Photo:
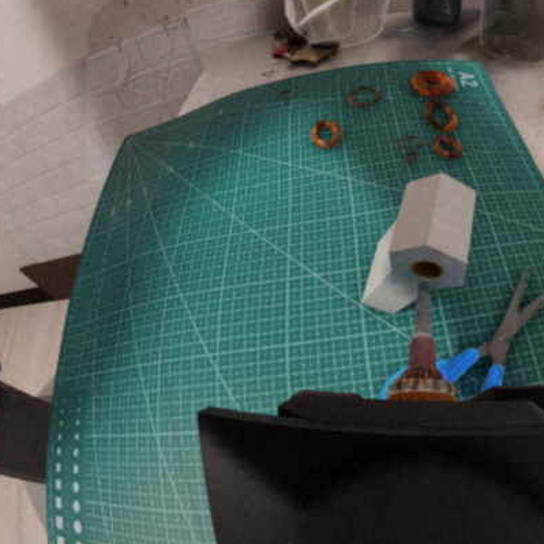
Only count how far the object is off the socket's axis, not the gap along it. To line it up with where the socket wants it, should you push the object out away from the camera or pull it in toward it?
Pull in
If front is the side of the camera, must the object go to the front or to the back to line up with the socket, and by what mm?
To the front, 5.8 mm.
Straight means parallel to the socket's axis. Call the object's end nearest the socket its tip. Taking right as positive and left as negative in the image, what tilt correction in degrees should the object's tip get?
9°
